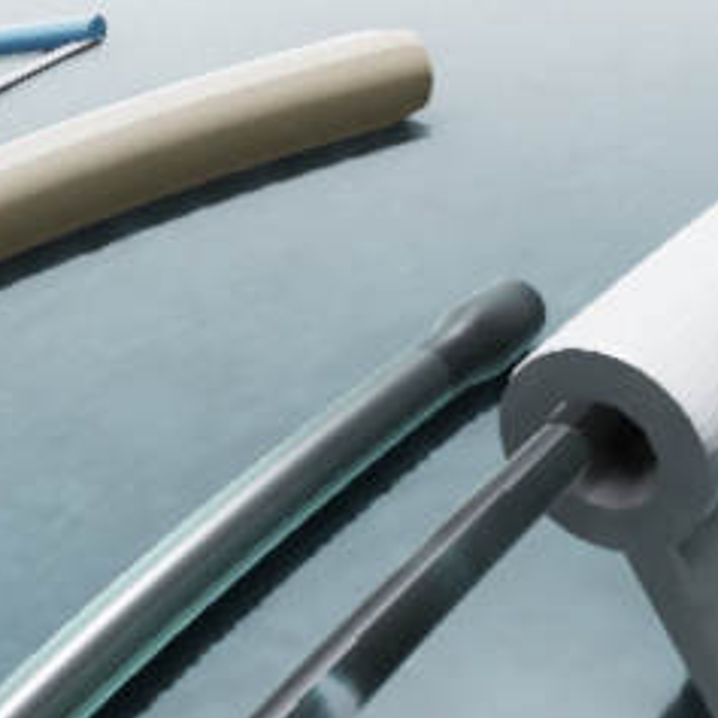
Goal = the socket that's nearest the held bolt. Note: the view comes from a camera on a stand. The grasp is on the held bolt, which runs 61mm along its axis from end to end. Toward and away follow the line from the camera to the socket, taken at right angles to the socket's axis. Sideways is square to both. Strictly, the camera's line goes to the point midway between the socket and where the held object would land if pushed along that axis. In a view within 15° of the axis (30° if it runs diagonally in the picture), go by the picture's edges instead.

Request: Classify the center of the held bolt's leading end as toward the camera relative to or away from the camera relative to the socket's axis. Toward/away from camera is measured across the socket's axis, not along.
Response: toward
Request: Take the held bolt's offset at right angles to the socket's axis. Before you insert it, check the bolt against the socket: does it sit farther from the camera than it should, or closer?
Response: Closer
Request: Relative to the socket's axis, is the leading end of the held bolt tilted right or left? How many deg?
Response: right, 1°
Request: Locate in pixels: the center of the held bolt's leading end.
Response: (568, 446)
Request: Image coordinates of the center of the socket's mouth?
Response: (600, 455)
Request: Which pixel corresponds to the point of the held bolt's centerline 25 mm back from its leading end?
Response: (345, 672)
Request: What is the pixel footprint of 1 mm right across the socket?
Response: 13.3
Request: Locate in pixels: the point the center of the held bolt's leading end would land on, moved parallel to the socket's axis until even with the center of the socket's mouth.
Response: (595, 418)
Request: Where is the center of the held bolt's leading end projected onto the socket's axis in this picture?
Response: (574, 484)
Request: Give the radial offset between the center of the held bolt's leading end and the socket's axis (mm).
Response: 3.2 mm
